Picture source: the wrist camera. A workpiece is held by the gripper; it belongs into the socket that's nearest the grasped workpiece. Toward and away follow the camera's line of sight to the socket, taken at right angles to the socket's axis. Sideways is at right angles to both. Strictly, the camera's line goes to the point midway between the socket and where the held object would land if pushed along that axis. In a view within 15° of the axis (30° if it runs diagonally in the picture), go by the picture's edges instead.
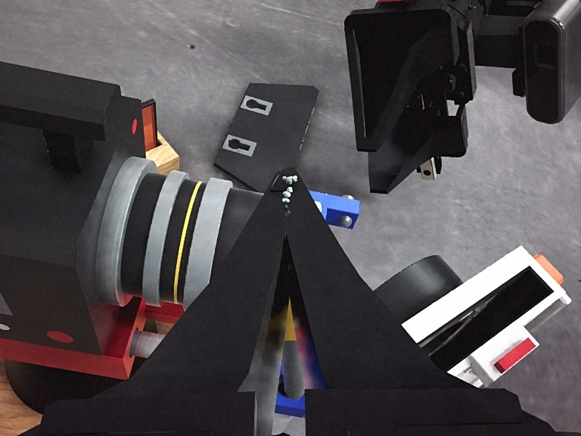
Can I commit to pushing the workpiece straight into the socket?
No. Swing the workpiece's tail end 12° right, pivoting on its bottom. Shift the workpiece 0.004 m left and 0.006 m farther from the camera. Then push it straight in.

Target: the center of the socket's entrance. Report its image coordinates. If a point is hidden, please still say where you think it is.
(288, 385)

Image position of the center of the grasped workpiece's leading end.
(295, 395)

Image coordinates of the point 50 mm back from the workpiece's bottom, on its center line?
(290, 320)

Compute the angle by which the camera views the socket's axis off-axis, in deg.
20°

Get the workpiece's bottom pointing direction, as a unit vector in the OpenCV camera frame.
[0.03, 0.65, 0.76]

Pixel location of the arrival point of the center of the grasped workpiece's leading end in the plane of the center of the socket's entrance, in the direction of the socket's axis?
(290, 405)

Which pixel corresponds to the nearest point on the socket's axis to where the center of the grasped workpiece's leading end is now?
(293, 373)

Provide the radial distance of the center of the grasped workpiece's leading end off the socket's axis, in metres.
0.007 m
